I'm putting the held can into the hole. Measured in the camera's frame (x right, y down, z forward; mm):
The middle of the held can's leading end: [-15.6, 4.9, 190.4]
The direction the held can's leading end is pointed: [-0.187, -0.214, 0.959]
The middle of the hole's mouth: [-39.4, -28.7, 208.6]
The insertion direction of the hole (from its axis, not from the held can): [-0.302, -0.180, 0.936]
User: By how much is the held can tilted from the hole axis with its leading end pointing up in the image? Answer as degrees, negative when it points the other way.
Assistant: 2
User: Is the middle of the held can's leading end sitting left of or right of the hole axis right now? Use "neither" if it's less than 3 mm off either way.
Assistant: right
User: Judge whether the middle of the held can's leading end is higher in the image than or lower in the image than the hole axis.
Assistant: lower
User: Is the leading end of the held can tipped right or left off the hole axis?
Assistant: right
